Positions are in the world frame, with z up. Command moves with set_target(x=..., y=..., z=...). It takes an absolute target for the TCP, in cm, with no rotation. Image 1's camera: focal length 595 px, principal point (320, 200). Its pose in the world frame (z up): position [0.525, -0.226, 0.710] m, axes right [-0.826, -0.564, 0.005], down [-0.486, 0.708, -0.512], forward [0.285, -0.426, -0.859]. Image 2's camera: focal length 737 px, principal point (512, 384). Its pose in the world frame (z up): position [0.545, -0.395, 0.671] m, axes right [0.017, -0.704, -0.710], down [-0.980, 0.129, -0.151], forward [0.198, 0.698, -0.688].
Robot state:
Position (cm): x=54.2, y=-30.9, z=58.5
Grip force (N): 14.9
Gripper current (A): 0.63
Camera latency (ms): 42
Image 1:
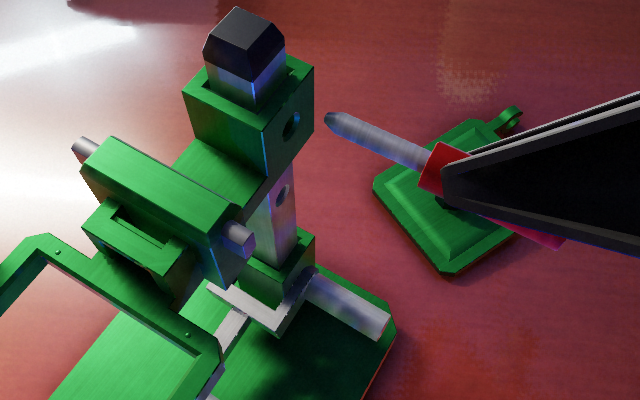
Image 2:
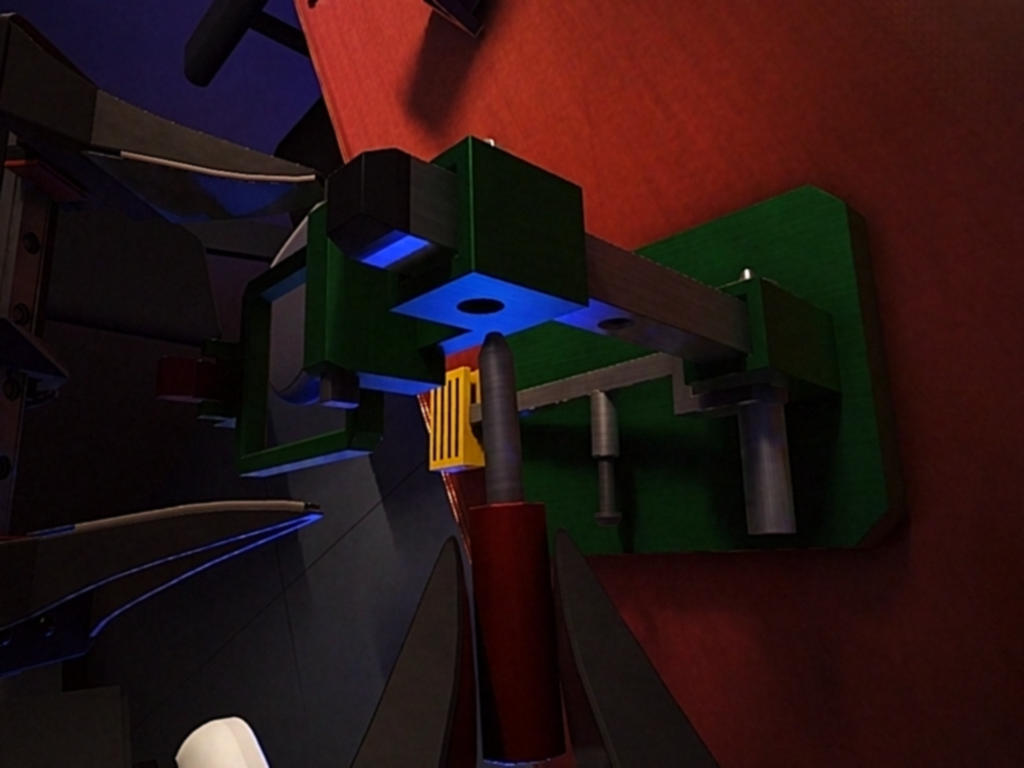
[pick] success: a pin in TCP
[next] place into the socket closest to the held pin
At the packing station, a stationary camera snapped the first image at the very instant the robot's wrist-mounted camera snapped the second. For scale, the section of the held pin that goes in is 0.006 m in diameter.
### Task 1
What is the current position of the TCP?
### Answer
x=54.2, y=-30.9, z=58.5
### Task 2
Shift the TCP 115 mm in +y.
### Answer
set_target(x=54.2, y=-19.4, z=58.5)
